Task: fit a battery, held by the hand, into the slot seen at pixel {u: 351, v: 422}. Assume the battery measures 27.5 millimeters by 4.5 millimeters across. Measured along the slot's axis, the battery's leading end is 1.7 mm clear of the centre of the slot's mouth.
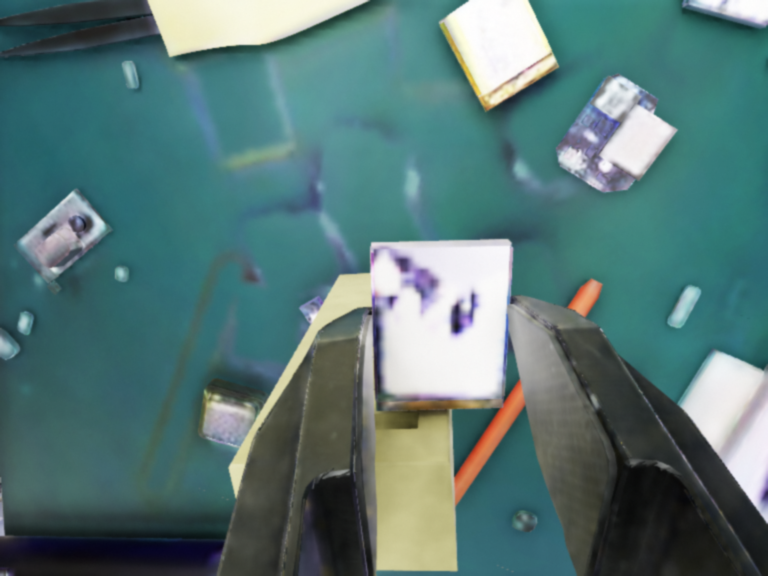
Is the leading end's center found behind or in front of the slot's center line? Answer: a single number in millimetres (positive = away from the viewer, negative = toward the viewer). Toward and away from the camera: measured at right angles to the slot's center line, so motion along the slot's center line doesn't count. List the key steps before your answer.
Leading end at [438, 405], slot at [351, 422]
Gap along the axis ≈ 1.7 mm
Pushed straight in, it lands at [438, 411]
Its miss has a component of 1.2 px away from the viewer
Scale that way ≈ 2.6 px/mm
Offset = 1.2 / 2.6 = 0.5 mm
Final answer: +0.5
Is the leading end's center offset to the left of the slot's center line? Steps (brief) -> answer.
Leading end at [438, 405], slot at [351, 422]
Gap along the axis ≈ 1.7 mm
Pushed straight in, it lands at [438, 411]
Its miss has a component of 87.7 px to the right
Scale that way ≈ 4.59 px/mm
Offset = 87.7 / 4.59 = 19.1 mm
Final answer: no
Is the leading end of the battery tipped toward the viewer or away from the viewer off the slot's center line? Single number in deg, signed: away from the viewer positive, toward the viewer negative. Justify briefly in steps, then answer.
Leading end at [438, 405]
30 mm back along its center line: [440, 272]
If it were straight, that would be at [429, 274]
The difference has a component of 0.6 px away from the viewer
At about 1.66 px/mm, that's 0.6 / 1.66 = 0.4 mm
Its back end leans asin(0.4 / 30) = 1° that way, so its leading end points toward the viewer
Final answer: -1
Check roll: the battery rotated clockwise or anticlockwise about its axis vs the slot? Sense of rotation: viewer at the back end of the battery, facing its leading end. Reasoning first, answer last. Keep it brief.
Across its leading end, its midline runs from [375, 406] to [501, 403]
Matched to the slot, that would run from [376, 402] to [502, 407]
So it's rolled about 7° anticlockwise
Final answer: anticlockwise
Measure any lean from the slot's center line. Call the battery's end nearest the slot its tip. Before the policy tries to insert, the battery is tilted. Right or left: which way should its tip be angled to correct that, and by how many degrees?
Right, 4 degrees
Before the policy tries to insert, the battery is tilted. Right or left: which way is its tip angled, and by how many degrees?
Left, 4 degrees
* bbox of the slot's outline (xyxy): [283, 412, 418, 431]
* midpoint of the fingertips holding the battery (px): [438, 310]
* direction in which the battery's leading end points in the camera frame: [0.02, 0.95, 0.32]
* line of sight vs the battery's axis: 59°
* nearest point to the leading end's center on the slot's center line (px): [350, 415]
